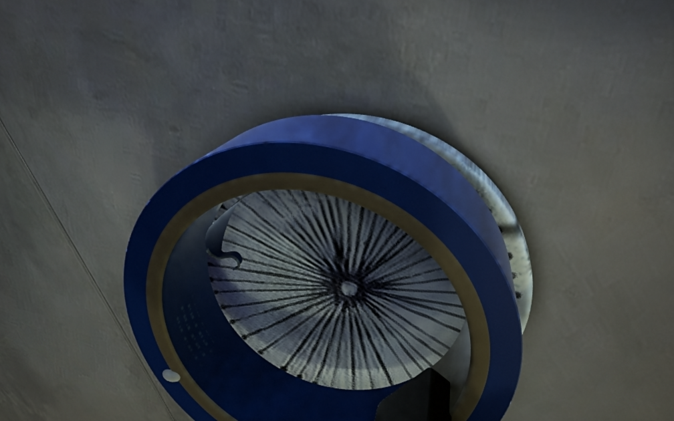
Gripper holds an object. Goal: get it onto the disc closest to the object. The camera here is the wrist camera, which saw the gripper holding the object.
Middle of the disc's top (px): [348, 286]
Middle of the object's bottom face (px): [330, 284]
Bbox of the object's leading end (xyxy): [175, 114, 510, 415]
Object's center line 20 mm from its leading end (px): [309, 329]
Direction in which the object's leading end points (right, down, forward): [0.24, -0.39, 0.89]
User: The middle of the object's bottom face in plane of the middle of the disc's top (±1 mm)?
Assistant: No
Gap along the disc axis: 11.1 mm
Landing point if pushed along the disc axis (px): [340, 263]
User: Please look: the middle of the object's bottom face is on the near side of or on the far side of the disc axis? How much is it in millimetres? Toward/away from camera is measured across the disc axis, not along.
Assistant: Near side, 6.7 mm
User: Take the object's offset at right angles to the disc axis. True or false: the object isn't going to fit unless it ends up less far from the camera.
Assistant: False
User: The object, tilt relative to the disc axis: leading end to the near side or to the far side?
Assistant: Far side
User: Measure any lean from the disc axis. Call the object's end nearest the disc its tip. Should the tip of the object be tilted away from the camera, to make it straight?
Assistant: No
